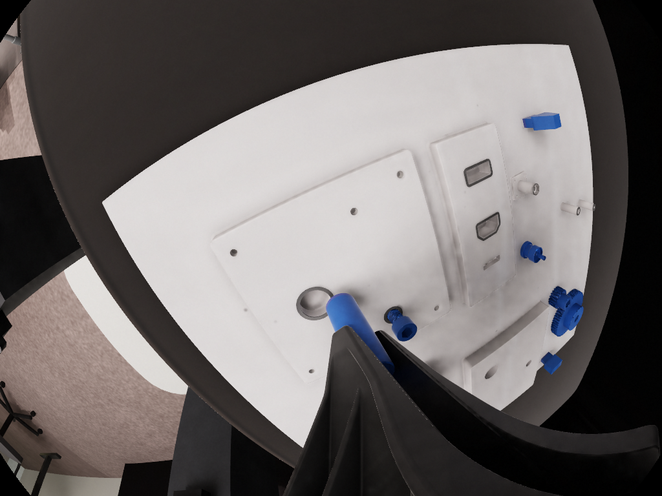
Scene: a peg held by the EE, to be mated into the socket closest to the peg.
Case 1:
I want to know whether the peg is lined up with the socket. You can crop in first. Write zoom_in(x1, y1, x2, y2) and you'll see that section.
zoom_in(270, 230, 390, 350)
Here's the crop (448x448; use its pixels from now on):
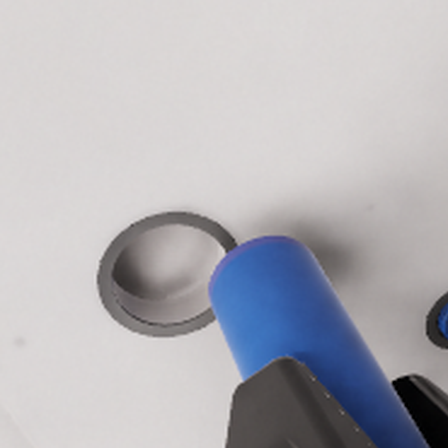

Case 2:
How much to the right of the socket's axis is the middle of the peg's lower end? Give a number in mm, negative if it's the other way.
11.8

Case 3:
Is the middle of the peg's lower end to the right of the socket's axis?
yes

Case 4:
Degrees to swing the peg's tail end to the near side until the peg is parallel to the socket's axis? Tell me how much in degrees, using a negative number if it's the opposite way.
4.8
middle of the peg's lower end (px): (262, 281)
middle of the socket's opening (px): (170, 277)
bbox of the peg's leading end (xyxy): [207, 233, 317, 326]
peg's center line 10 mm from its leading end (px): (284, 324)
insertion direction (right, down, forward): [-0.21, -0.32, 0.92]
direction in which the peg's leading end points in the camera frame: [-0.25, -0.39, 0.88]
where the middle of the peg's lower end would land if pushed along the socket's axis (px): (250, 256)
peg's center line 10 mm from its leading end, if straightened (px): (281, 319)
